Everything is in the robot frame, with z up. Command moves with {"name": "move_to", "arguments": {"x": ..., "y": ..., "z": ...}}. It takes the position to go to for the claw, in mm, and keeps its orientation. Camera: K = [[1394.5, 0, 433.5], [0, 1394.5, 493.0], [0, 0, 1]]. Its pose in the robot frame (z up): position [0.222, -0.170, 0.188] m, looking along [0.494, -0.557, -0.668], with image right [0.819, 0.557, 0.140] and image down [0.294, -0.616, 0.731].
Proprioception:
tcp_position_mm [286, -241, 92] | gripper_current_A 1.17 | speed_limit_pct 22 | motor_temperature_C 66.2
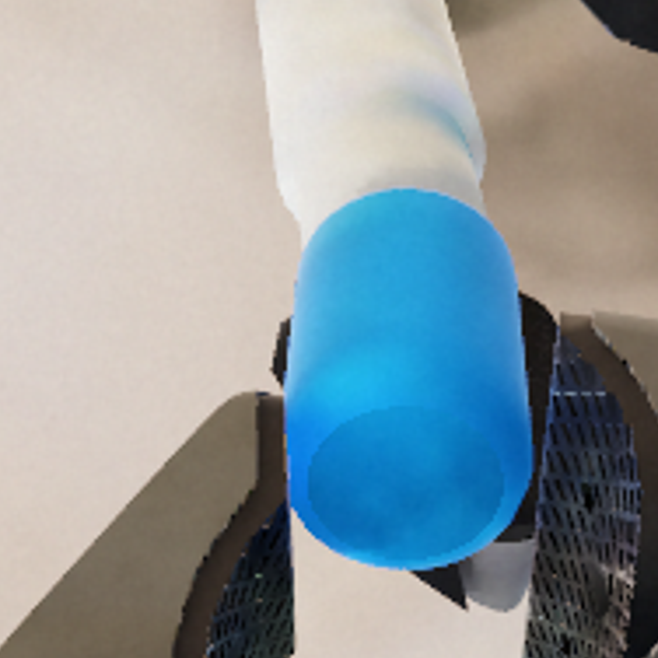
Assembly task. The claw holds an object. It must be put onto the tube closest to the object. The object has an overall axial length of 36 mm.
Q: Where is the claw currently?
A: [286, -241, 92]
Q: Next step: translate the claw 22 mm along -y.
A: {"name": "move_to", "arguments": {"x": 286, "y": -263, "z": 92}}
